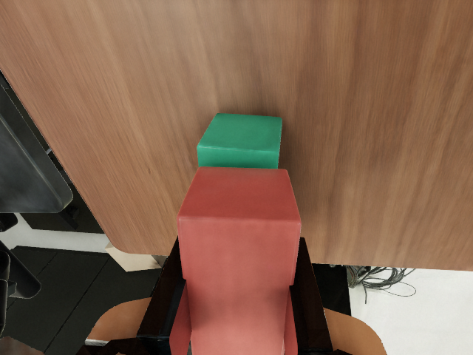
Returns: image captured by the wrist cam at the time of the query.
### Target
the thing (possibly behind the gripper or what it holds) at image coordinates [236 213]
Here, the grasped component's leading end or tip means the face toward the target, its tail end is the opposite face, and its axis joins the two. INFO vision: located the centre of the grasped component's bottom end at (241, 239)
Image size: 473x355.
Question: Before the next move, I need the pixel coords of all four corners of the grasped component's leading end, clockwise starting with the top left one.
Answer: (198, 165), (287, 167), (275, 297), (206, 293)
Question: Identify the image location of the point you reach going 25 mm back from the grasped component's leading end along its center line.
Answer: (237, 295)
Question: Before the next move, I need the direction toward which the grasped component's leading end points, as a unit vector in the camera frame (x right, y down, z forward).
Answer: [0.07, -0.44, 0.90]
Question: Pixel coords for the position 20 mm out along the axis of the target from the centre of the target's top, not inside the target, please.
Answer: (225, 254)
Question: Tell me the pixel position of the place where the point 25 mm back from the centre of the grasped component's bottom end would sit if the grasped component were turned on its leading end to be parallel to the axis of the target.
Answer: (226, 303)
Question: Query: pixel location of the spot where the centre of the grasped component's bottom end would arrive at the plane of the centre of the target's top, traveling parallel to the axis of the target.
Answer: (245, 221)
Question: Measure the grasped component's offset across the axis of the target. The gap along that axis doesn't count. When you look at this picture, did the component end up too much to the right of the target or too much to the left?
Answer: right
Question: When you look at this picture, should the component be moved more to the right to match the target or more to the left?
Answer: left
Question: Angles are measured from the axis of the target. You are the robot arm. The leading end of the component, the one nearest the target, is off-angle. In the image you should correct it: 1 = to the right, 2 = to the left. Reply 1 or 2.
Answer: 1
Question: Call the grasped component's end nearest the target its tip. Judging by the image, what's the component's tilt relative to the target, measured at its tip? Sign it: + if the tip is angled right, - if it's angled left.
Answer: -5°
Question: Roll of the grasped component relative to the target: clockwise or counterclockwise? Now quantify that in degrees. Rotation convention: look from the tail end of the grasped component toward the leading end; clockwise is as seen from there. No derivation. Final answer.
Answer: Counterclockwise, 1 deg
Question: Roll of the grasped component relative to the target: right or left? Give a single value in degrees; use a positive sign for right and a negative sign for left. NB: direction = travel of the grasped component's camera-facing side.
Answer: -1
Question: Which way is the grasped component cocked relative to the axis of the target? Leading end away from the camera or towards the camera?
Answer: Away
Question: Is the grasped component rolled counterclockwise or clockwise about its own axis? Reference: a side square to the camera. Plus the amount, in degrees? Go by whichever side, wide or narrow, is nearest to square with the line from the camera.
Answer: Counterclockwise, 3 deg
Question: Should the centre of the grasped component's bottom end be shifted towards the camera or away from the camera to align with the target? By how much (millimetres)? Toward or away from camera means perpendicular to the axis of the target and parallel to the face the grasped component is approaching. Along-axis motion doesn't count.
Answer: Towards, 2.9 mm
